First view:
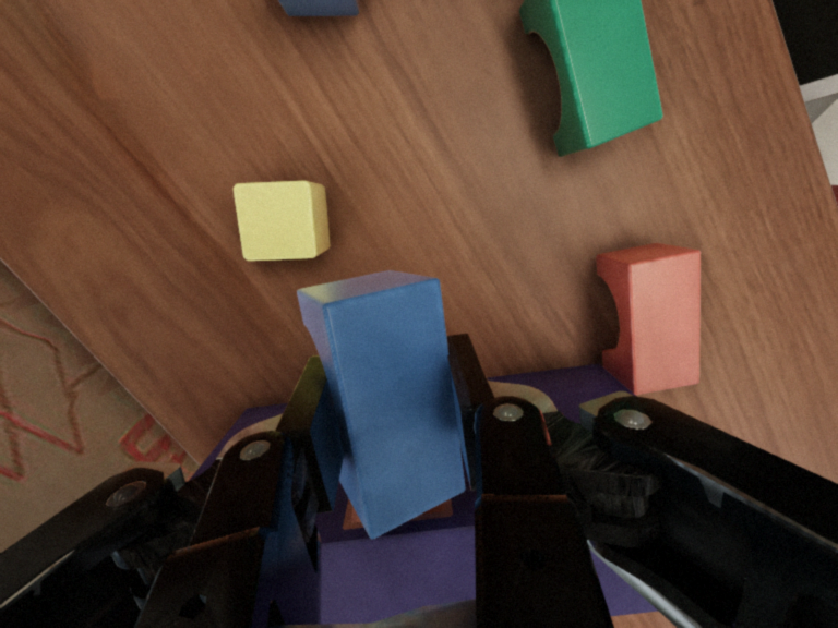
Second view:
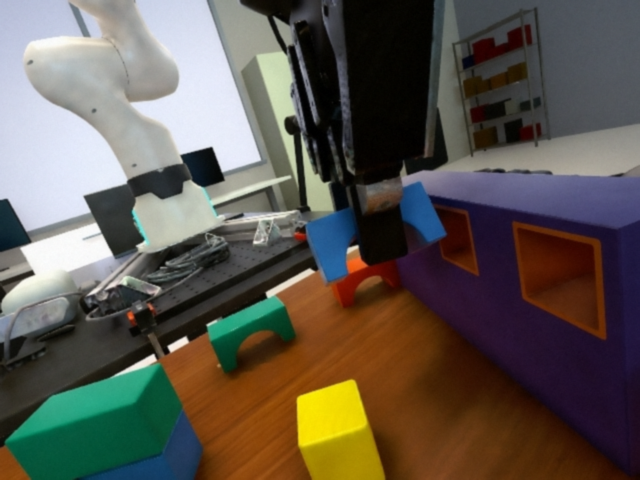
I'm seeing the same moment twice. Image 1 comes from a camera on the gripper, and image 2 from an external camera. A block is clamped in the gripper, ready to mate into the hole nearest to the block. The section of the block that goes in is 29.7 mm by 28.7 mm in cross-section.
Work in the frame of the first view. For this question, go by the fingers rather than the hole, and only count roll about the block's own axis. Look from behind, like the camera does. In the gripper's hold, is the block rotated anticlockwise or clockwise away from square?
It's rotated anticlockwise by 26 degrees.
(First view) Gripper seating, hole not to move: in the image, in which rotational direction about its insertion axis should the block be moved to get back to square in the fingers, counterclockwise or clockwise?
Clockwise
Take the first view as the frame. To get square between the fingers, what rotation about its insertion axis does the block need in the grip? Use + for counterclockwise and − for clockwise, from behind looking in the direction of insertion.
-26°
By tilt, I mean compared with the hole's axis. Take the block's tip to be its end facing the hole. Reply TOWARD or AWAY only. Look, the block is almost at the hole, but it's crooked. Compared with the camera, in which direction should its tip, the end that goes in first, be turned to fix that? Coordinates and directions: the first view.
AWAY
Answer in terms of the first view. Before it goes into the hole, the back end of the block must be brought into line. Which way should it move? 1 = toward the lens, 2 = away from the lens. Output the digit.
1
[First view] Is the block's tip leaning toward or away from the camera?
It's leaning toward the camera.
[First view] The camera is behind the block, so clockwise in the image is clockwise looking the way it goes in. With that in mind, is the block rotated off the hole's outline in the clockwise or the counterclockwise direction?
It's rotated off in the counterclockwise direction.
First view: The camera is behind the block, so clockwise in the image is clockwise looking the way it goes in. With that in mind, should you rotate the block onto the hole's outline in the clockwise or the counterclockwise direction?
Rotate it in the clockwise direction.
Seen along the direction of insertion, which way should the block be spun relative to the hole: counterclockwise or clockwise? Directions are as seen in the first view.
It should be spun clockwise.
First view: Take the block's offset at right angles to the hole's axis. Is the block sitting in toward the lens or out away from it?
in
